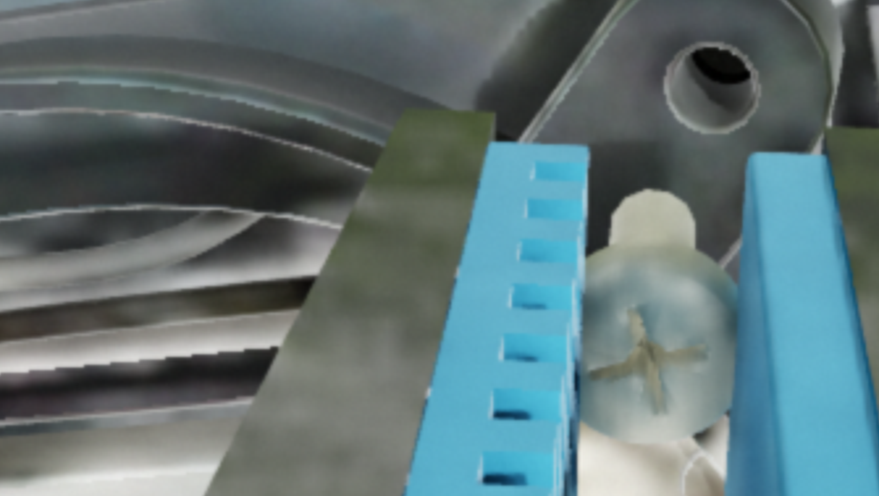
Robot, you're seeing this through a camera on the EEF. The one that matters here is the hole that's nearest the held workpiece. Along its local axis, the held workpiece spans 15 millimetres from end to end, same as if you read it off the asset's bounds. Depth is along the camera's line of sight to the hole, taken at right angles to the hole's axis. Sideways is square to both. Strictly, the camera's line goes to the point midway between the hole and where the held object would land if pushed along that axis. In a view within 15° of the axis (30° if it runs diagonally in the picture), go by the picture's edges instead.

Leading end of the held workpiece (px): (652, 226)
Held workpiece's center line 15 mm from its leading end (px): (647, 360)
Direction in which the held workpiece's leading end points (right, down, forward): [0.02, -0.44, 0.90]
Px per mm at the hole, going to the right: 20.4
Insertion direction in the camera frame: [0.16, -0.45, 0.88]
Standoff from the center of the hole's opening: 8.3 mm
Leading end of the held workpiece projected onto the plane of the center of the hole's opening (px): (677, 166)

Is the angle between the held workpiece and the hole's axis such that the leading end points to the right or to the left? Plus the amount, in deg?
Left, 7 degrees

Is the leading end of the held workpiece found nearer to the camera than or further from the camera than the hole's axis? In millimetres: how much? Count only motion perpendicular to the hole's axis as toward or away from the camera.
Further, 4.5 mm

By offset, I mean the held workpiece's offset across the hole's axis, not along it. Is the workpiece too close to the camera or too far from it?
Too far

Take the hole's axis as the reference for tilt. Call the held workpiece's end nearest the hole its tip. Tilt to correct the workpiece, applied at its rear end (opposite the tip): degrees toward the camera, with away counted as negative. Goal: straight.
-3°

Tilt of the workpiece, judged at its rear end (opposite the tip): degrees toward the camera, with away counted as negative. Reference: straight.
3°
